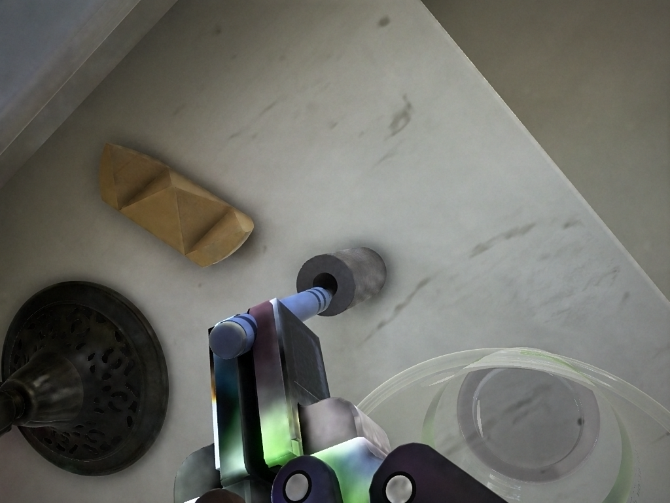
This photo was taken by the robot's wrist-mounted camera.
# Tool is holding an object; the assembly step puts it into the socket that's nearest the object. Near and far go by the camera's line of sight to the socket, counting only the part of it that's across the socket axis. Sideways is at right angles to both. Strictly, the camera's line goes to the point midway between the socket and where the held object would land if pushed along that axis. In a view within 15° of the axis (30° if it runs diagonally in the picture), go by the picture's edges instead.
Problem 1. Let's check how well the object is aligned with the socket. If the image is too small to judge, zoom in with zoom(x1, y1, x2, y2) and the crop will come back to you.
zoom(280, 250, 380, 350)
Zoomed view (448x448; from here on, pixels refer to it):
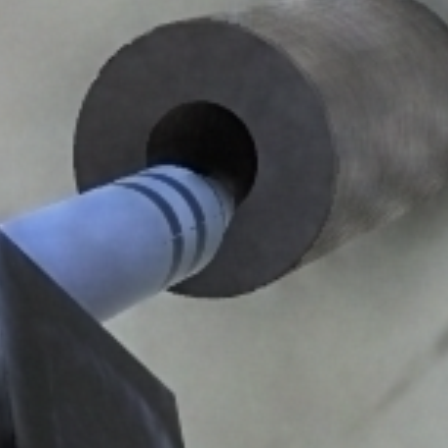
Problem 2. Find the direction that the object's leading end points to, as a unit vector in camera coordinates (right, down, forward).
[0.24, -0.04, 0.97]
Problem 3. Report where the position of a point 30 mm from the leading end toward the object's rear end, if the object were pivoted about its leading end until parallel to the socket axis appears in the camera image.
[63, 263]
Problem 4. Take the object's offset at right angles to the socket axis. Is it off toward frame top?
No
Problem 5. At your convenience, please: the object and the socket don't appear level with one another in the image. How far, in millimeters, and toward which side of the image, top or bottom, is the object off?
Toward the bottom, 3.3 mm
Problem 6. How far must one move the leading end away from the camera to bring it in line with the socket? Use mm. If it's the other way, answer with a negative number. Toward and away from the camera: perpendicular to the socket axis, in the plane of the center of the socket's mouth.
2.2
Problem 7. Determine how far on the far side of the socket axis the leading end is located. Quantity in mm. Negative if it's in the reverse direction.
-2.2
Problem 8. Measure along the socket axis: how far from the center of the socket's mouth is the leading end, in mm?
7.1 mm
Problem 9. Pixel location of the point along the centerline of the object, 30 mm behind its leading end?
[95, 256]
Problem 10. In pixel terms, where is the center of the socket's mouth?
[201, 160]
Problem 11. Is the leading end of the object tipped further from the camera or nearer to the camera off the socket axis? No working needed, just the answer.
Further
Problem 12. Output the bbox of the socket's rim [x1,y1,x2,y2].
[146, 101, 257, 219]
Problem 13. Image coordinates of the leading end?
[212, 202]
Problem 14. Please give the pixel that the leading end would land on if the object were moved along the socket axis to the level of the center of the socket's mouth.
[242, 190]
